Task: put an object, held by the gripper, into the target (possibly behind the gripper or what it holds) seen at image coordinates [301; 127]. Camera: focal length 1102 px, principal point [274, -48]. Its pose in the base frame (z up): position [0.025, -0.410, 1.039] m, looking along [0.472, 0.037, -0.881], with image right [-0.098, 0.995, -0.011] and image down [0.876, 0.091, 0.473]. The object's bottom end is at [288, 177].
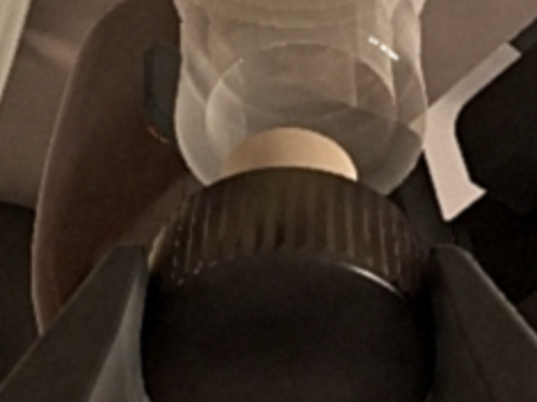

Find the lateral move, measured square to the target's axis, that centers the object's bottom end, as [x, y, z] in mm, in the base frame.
[-1.9, 1.4, 0.0]
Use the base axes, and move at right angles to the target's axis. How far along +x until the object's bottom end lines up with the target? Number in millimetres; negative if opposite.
-1.9
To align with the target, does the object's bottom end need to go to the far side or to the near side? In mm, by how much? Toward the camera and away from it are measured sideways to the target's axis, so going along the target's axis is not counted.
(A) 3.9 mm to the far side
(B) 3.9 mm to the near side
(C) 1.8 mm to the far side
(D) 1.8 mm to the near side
D
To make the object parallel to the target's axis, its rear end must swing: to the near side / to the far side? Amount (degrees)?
0.6° to the far side
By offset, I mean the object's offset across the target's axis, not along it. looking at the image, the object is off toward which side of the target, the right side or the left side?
the left side
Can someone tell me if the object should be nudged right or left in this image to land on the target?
It should be nudged right.
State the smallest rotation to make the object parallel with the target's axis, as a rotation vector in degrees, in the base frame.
[0, 1, 0]
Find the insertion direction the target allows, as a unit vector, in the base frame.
[0.00, 0.00, -1.00]
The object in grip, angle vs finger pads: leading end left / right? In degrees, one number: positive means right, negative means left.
0.3
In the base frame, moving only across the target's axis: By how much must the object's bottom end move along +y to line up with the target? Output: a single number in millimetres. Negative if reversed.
1.4
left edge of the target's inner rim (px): [203, 128]
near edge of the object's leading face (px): [287, 122]
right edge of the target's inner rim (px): [399, 126]
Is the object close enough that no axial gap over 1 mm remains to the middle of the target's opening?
no
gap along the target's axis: 6.9 mm
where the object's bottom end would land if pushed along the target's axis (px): [288, 139]
